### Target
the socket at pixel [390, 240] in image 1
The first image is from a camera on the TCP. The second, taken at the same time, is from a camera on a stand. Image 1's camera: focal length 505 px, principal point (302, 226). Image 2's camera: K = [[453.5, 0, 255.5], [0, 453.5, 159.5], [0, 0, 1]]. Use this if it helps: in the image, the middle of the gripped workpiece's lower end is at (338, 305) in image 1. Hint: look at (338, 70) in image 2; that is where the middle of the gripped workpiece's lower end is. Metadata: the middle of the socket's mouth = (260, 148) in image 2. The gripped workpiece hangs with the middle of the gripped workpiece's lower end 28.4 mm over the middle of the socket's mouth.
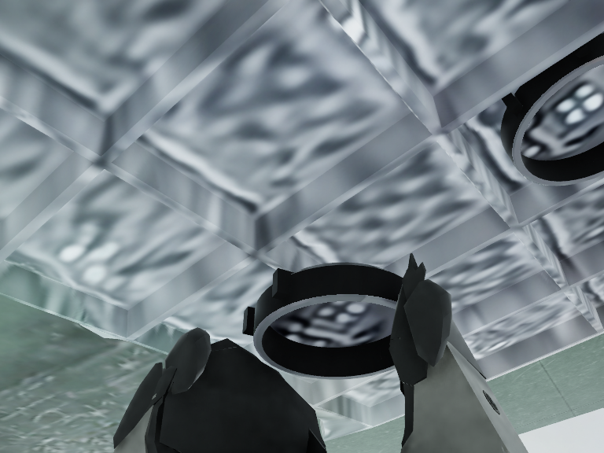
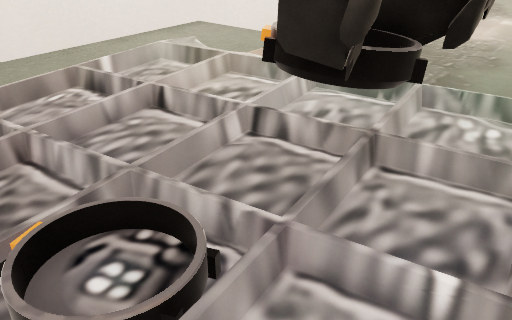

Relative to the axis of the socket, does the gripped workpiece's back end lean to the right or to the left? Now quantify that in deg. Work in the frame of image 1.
left, 7°
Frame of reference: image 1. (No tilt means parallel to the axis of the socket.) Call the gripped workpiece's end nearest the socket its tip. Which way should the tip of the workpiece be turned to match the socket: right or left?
Left
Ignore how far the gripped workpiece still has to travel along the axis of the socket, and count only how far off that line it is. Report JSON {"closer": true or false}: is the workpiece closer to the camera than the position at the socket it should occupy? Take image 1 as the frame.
{"closer": true}
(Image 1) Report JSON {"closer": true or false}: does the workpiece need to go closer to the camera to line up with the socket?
{"closer": false}
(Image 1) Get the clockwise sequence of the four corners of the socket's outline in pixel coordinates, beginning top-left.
(263, 254), (437, 140), (510, 227), (357, 310)
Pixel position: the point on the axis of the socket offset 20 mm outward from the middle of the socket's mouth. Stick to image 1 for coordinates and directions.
(406, 289)
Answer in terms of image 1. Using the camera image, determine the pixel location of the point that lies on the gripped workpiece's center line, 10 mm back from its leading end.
(340, 336)
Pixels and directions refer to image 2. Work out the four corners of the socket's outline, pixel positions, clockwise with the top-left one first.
(136, 166), (246, 105), (367, 132), (282, 217)
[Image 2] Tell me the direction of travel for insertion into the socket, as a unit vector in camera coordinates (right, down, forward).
[0.01, 0.89, 0.46]
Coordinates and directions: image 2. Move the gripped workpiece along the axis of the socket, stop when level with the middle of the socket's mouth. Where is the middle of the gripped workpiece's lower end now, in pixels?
(332, 149)
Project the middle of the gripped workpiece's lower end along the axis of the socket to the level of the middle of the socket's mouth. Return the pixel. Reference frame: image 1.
(321, 230)
